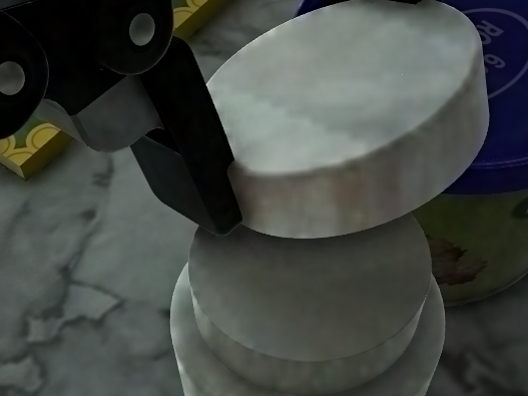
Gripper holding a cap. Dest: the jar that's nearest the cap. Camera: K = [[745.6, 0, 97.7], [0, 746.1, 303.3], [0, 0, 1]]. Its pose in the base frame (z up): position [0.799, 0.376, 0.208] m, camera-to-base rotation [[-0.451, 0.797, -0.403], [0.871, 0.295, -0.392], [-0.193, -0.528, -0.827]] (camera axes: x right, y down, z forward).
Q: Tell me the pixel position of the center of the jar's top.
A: [305, 257]

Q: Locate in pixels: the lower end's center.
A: [340, 142]

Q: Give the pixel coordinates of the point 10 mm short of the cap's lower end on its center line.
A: [328, 96]

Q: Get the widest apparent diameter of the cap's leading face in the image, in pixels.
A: 286

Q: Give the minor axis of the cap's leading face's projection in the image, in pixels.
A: 163

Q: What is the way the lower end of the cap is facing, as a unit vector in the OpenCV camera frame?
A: [0.42, 0.64, 0.65]

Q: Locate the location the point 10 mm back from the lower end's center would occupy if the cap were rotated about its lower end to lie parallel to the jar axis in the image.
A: [345, 99]

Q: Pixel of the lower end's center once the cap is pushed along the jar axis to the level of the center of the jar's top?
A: [337, 170]

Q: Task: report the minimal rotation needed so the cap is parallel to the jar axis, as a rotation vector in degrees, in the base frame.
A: [-17, 3, 0]

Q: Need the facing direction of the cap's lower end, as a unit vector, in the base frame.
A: [0.06, 0.30, -0.95]

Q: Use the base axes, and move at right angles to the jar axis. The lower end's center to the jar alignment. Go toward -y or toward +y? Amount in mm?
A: 1 mm +y

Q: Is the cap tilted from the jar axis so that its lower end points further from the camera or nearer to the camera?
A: Nearer

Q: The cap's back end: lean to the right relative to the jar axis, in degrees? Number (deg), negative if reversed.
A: -16

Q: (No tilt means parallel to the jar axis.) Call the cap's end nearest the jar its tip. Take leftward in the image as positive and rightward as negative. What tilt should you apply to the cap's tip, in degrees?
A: 16°

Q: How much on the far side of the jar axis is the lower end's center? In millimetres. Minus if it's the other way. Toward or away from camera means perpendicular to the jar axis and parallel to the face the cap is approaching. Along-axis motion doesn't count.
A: 20

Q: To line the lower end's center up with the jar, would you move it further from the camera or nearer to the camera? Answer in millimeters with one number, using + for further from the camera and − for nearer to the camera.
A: -20
